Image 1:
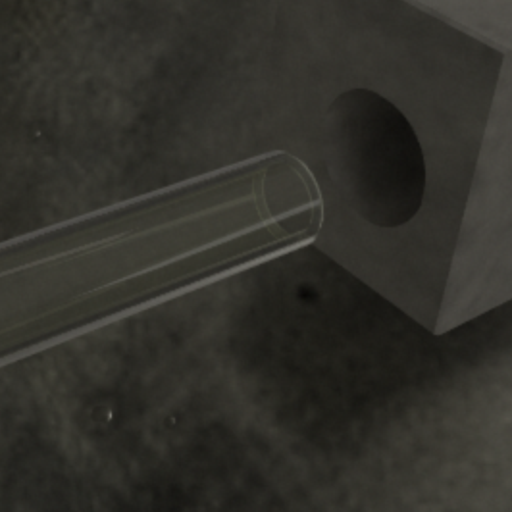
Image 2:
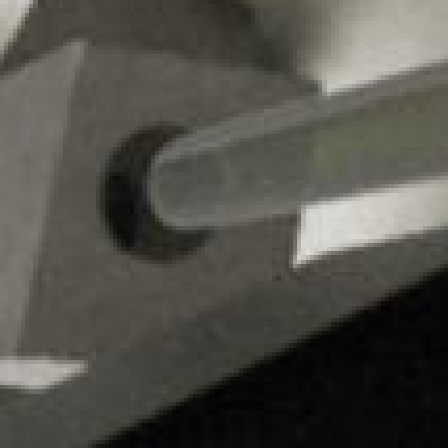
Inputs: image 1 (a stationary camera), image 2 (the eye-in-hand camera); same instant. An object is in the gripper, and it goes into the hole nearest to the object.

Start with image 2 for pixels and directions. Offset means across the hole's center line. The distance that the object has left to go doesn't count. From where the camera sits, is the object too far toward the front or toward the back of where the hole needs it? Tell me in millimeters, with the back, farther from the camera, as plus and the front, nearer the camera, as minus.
-1.7 mm
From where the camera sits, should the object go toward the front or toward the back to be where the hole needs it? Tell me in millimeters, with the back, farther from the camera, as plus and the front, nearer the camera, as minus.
+1.7 mm
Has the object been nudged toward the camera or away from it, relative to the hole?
Toward it
